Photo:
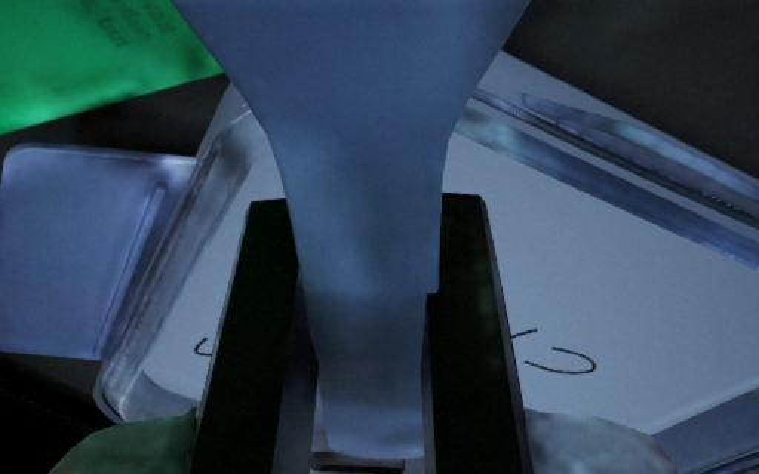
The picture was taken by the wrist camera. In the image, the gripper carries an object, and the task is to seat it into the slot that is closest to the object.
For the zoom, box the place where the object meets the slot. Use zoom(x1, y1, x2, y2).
zoom(270, 214, 530, 474)
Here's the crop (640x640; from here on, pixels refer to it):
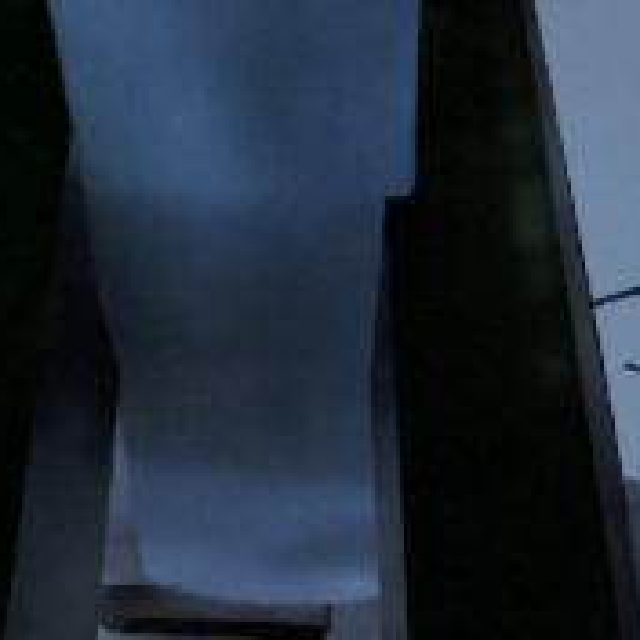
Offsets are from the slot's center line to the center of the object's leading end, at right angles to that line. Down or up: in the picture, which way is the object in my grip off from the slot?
up
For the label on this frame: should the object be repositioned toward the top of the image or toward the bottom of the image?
Bottom
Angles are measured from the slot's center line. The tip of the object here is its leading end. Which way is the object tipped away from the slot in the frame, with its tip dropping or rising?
dropping
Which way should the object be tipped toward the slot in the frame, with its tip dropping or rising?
rising
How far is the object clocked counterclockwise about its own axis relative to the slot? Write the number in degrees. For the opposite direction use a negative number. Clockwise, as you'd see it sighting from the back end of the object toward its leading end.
-1
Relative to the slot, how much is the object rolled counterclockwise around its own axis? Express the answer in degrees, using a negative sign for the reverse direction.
-1
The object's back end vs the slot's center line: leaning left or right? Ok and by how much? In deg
0 degrees
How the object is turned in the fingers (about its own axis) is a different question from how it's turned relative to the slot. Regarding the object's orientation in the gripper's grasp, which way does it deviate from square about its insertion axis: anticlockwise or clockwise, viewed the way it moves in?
Clockwise
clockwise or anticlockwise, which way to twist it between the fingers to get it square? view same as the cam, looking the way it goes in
anticlockwise
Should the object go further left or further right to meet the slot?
left
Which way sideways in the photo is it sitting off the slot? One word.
right
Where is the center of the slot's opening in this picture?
[214, 611]
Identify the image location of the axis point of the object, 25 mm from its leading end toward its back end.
[263, 504]
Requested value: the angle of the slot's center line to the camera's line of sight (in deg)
7
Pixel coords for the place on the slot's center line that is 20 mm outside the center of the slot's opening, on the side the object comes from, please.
[203, 578]
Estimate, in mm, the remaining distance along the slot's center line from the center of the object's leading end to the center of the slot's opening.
Unclear when looking along the axis: probably 2 to 18 mm. A side view would settle it.
